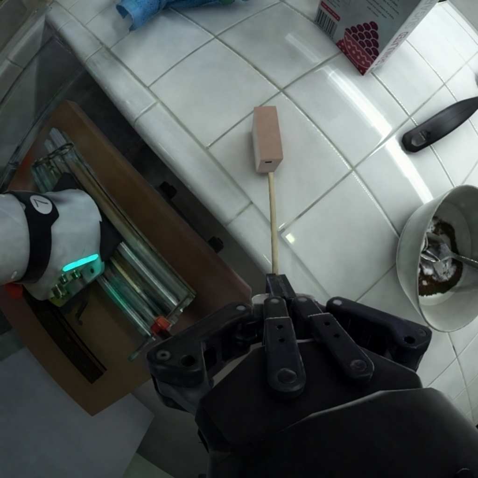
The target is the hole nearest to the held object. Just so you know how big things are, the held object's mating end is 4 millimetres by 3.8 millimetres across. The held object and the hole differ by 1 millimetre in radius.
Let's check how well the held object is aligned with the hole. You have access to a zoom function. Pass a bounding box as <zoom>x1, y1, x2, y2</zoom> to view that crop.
<zoom>220, 130, 320, 230</zoom>
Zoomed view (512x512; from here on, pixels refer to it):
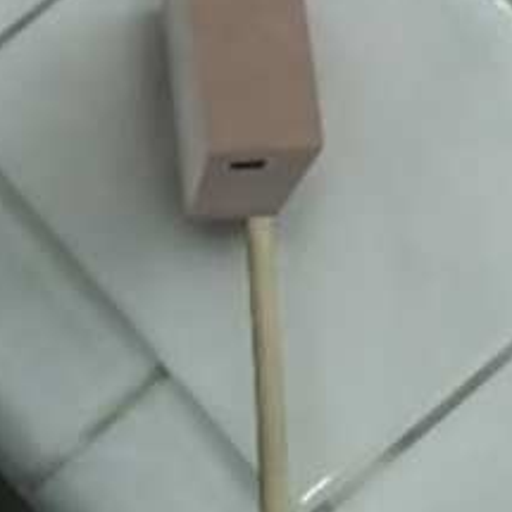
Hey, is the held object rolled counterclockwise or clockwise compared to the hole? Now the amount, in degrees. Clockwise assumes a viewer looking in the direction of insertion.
Unclear from this view: probably between 16° clockwise and 27° counterclockwise. A closer look or another angle would help.
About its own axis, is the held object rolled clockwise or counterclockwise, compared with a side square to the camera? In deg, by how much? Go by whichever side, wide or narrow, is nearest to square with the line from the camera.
Unclear from this view: probably between 38° clockwise and 4° counterclockwise. A closer look or another angle would help.
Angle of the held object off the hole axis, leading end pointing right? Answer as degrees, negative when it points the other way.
2
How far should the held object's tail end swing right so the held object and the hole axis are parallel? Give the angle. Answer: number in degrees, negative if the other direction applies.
2
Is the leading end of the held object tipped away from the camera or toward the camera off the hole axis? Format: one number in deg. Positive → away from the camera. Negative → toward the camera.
15
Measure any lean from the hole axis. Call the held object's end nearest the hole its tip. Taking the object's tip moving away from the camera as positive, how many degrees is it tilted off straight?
15°
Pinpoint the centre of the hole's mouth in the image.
(248, 165)
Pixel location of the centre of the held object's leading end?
(258, 222)
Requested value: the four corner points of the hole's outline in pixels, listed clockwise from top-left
(230, 162), (269, 159), (265, 167), (227, 170)
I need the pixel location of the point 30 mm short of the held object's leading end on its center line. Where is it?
(270, 409)
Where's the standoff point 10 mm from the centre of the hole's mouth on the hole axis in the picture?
(255, 228)
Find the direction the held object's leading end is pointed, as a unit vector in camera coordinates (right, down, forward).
[-0.02, -0.98, 0.17]
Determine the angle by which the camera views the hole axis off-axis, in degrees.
77°
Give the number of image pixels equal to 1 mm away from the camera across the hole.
1.4
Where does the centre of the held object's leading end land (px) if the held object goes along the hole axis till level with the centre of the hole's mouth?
(252, 165)
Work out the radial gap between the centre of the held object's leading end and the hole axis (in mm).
0.7 mm
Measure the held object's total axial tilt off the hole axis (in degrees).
15°
